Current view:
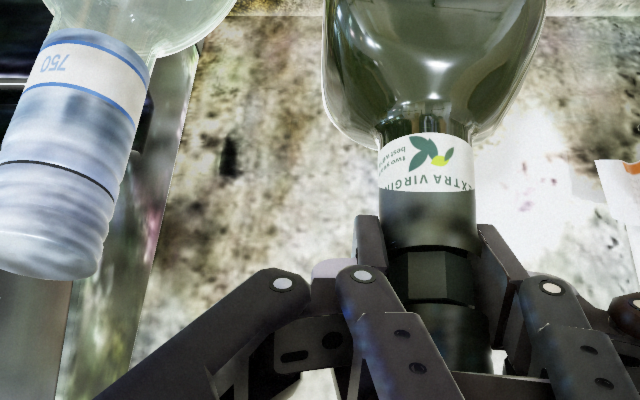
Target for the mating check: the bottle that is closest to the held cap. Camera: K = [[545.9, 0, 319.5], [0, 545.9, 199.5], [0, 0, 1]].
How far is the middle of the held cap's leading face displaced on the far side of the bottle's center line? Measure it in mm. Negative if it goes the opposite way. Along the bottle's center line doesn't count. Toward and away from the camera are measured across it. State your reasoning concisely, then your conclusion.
Leading end at [429, 321], bottle at [430, 312]
Gap along the axis ≈ 3.4 mm
Pushed straight on, it lands at [429, 308]
Its miss has a component of 3.4 px toward the camera
Scale that way ≈ 1.1 px/mm
Offset = 3.4 / 1.1 = 3.1 mm
Answer: -3.1

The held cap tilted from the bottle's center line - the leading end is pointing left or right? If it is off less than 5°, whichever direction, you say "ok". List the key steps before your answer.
Leading end at [429, 321]
10 mm back along its center line: [431, 358]
If it were straight, that would be at [431, 358]
The difference has a component of 0.2 px right
At about 3.84 px/mm, that's 0.2 / 3.84 = 0.1 mm
Its back end leans asin(0.1 / 10) = 1° that way, so its leading end points left
Answer: ok
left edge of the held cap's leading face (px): [373, 320]
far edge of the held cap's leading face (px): [430, 336]
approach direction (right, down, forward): [0.06, -0.88, 0.48]
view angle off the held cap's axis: 74°
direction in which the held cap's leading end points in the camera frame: [0.06, -0.88, 0.48]
